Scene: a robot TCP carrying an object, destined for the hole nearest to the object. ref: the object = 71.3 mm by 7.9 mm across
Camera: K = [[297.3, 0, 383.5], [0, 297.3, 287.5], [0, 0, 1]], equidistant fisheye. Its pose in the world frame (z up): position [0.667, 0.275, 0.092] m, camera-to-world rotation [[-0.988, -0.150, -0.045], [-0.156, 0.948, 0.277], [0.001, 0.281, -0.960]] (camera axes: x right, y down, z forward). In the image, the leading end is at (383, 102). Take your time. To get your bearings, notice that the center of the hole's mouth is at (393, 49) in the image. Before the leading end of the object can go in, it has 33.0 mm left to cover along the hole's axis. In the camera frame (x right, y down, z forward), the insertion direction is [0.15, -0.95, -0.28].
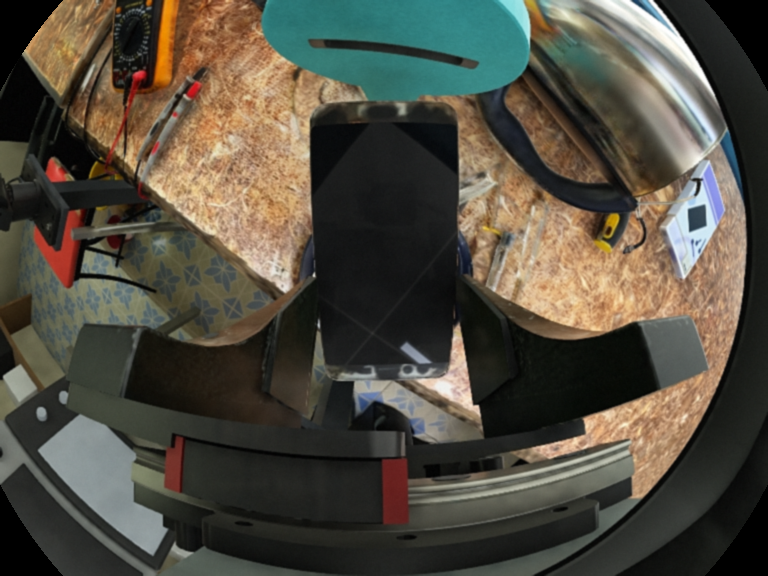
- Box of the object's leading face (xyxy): [316, 99, 449, 107]
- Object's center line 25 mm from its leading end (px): (384, 149)
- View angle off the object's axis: 71 degrees
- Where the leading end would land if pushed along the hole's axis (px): (393, 46)
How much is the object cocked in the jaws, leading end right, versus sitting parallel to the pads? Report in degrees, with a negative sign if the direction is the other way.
0
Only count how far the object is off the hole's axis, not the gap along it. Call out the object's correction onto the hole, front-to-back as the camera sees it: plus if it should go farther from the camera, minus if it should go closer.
+2.5 mm
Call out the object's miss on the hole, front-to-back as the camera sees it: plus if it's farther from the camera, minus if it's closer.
-2.5 mm
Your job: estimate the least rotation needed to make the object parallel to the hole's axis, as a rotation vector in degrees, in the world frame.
[0, 0, -9]
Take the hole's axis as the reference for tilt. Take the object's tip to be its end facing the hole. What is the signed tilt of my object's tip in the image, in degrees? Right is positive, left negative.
-9°
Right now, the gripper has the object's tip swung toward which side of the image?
Left
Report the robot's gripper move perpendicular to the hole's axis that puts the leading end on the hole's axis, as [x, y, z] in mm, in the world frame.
[0.1, 0.0, -2.5]
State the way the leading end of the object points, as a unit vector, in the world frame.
[0.17, -0.99, 0.00]
